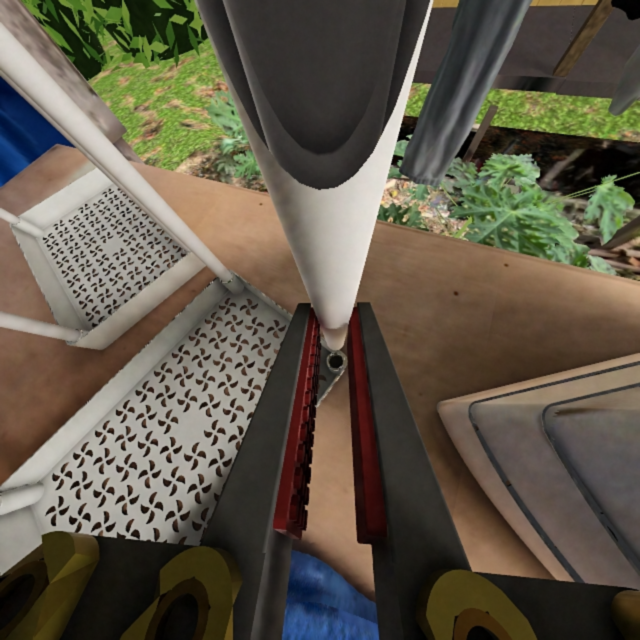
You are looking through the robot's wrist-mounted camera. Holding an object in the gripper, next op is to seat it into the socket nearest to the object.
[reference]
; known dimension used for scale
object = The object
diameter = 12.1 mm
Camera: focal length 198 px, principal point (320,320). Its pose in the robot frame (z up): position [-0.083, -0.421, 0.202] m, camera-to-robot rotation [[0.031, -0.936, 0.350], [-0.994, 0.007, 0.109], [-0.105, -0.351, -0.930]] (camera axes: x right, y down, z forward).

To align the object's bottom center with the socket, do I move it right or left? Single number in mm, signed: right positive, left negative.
-1.0
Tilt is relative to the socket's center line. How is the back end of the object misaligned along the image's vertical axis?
Tilted down
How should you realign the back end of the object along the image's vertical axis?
Tilt it up
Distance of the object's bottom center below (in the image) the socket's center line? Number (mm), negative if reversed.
-8.2
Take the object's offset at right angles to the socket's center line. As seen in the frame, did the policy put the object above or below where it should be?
Above
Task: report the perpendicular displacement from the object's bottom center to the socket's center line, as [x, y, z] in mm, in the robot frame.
[-8.3, 0.8, 0.0]
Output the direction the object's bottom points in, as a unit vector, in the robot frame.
[0.11, 0.03, -0.99]
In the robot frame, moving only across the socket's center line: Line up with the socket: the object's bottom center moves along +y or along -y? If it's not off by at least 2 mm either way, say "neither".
neither
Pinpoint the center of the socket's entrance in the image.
(335,361)
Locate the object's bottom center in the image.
(335,341)
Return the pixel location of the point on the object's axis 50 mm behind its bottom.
(334,327)
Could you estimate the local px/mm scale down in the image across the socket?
1.2
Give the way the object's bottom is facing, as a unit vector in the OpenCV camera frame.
[0.08, 0.24, 0.97]
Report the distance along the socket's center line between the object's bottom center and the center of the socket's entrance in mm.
Can't tell exactly when looking along the axis: probably 28 to 46 mm. A look from the side would help.
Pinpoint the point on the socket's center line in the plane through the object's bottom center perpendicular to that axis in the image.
(334,353)
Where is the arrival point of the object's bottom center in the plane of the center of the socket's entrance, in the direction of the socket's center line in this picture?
(336,351)
